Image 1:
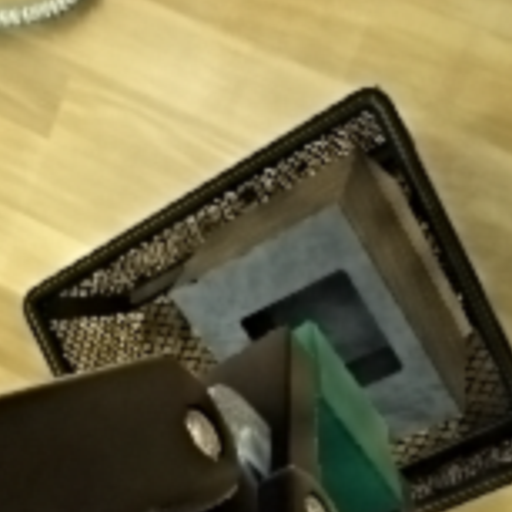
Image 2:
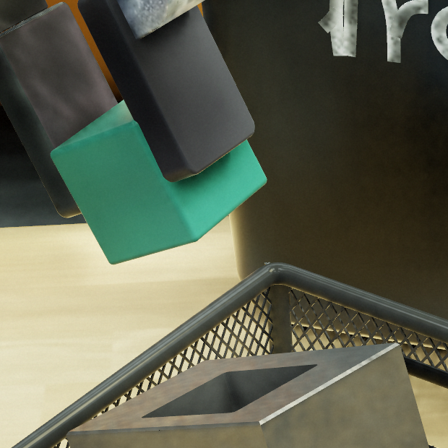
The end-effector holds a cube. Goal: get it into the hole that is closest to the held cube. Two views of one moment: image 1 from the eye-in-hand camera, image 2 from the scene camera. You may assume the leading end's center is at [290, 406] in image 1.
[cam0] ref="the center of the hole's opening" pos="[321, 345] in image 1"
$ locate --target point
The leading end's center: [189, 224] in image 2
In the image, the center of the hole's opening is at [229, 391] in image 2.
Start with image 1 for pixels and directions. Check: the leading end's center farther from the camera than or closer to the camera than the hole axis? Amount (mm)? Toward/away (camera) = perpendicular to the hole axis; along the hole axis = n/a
Closer, 7.3 mm
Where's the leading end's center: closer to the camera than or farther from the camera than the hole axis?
Closer
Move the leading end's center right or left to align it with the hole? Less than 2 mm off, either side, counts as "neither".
Right
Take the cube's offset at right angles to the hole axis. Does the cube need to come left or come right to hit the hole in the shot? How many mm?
Right, 2.4 mm
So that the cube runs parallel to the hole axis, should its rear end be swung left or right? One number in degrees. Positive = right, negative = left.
-10.9
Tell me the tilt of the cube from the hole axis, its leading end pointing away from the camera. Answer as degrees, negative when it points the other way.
+5.4
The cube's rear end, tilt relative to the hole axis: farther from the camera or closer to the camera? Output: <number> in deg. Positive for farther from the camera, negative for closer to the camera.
-5.4
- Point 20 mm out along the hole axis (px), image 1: [307, 394]
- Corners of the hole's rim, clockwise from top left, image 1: [237, 320], [343, 267], [405, 369], [302, 413]
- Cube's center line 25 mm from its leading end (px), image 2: [128, 111]
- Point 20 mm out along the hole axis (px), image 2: [200, 298]
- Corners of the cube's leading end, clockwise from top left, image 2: [108, 267], [182, 208], [271, 181], [197, 243]
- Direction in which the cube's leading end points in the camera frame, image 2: [0.47, 0.84, 0.27]
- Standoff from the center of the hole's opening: 35.7 mm
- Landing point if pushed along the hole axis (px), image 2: [242, 395]
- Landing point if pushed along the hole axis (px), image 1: [319, 313]
